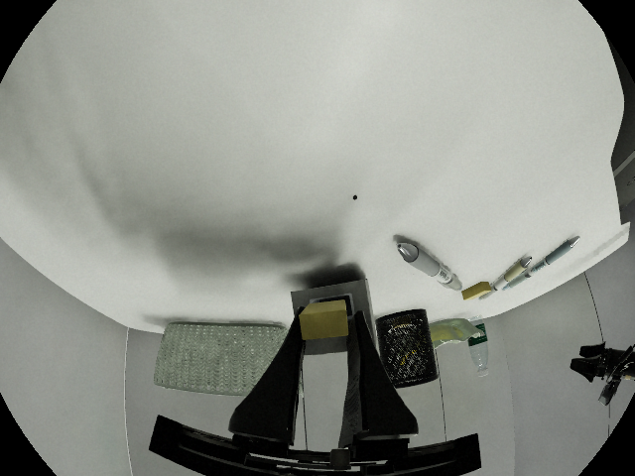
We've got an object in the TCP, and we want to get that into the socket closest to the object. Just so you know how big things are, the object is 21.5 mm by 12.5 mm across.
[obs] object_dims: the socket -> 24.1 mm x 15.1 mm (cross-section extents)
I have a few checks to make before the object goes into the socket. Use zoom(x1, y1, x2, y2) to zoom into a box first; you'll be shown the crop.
zoom(280, 260, 380, 360)
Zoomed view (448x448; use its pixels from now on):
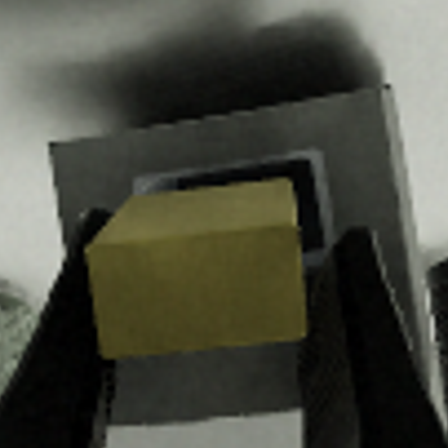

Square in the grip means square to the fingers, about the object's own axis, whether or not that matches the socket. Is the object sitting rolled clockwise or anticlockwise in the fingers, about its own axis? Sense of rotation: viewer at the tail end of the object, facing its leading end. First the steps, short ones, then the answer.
Across its leading end, its midline runs from (132,241) to (297,223)
Square in the fingers, that would run from (131,224) to (297,240)
So it's rolled about 12° anticlockwise
Answer: anticlockwise

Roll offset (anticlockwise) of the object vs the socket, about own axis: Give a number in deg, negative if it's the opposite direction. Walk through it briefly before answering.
Across its leading end, its midline runs from (132,241) to (297,223)
Matched to the socket, that would run from (132,245) to (296,219)
So it's rolled about 3° clockwise
Answer: -3

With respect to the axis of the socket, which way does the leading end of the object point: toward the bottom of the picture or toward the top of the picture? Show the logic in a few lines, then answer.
Leading end at (214,233)
30 mm back along its center line: (198,288)
If it were straight, that would be at (153,263)
The difference has a component of 24.3 px toward the bottom of the picture
At about 9.52 px/mm, that's 24.3 / 9.52 = 2.6 mm
Its tail end leans asin(2.6 / 30) = 5° that way, so its leading end points toward the top of the picture
Answer: up

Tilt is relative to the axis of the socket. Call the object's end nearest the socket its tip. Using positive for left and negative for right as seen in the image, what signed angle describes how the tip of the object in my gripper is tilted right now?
9°

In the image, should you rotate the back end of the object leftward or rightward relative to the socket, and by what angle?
Leftward, 9°

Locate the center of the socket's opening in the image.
(233,223)

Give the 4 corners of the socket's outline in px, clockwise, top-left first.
(141,183), (310,156), (328,264), (158,287)

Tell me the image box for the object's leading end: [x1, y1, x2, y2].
[126, 176, 302, 287]

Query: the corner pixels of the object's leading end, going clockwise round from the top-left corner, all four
(126,195), (291,176), (302,269), (138,287)

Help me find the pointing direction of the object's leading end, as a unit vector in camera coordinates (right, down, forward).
[0.09, 0.11, 0.99]

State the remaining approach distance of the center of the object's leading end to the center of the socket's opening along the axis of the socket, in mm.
Hard to tell when looking along the axis: about 0 to 16 mm. A look from the side would help.

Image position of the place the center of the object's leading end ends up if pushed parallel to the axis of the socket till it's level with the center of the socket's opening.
(229,225)

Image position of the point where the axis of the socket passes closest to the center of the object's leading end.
(218,231)
